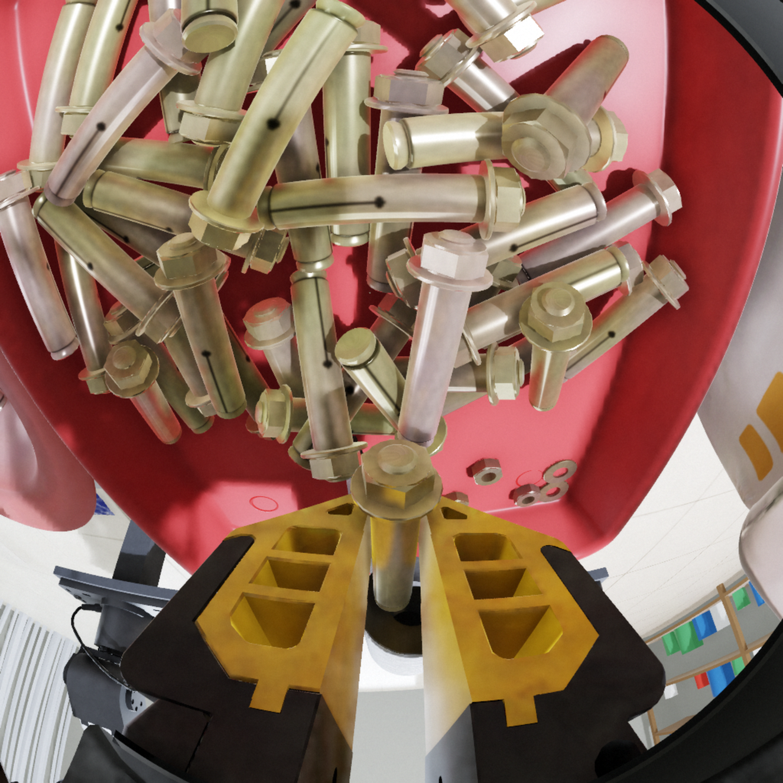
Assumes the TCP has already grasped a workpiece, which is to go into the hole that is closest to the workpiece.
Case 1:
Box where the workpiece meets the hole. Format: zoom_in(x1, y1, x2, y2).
zoom_in(290, 530, 460, 700)
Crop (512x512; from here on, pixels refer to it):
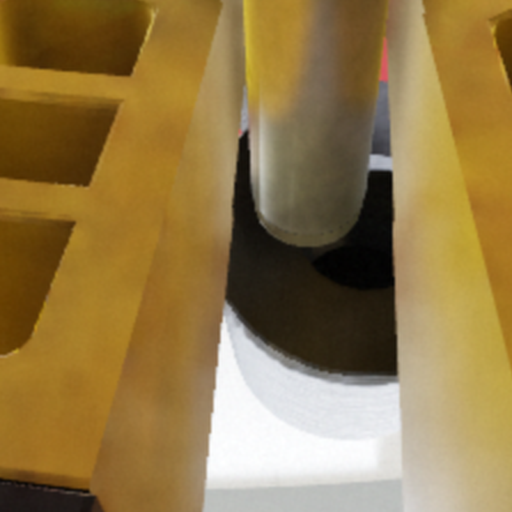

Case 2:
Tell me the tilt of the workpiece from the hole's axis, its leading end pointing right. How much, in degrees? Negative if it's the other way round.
0

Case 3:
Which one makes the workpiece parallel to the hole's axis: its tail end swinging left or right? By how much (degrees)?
0°

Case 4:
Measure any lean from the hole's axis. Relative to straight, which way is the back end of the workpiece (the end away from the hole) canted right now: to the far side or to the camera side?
Far side

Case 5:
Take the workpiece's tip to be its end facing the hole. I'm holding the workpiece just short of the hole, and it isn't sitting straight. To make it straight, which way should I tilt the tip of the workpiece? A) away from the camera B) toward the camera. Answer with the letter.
A

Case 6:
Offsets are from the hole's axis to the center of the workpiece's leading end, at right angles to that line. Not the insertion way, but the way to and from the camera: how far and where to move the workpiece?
1.3 mm closer to the camera

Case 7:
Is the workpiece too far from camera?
Yes

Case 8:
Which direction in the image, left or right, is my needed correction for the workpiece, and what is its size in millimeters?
Right, 6.3 mm

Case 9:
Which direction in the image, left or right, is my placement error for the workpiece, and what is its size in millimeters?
Left, 6.3 mm
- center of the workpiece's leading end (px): (308, 202)
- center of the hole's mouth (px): (368, 220)
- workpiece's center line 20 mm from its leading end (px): (311, 104)
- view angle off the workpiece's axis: 26°
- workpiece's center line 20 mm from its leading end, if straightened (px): (309, 130)
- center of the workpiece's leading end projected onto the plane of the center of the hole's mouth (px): (308, 204)
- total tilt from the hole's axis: 8°
